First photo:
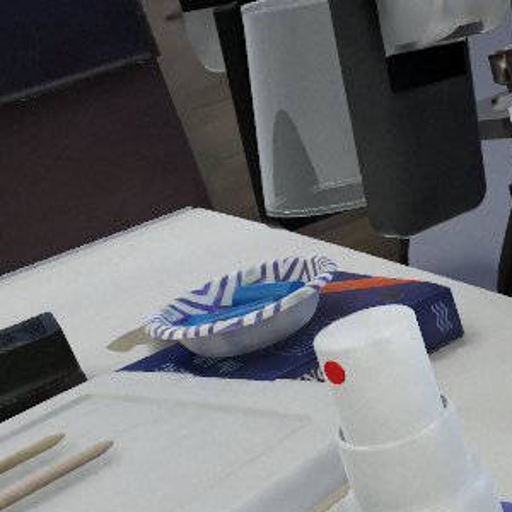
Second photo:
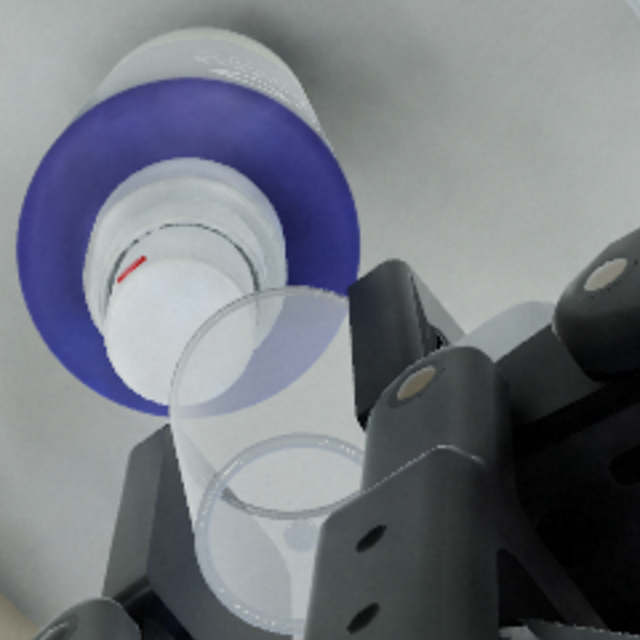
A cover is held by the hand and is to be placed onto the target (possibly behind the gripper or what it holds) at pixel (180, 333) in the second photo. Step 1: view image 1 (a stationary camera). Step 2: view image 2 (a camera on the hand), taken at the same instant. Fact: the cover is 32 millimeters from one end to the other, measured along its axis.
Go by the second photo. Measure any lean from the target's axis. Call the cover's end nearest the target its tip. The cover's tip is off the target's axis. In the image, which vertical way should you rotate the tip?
Down
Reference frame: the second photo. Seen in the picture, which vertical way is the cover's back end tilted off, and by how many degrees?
Down, 6°
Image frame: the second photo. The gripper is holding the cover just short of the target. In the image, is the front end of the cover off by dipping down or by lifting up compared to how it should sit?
up
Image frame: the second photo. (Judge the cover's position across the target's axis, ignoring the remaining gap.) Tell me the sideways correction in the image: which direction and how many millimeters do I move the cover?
Left, 12.3 mm
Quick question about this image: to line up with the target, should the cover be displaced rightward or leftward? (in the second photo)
It should be displaced leftward.
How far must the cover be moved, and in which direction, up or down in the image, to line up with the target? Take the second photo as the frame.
3.3 mm up
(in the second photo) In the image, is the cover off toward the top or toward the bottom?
Bottom
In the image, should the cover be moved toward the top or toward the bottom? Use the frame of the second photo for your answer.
Top
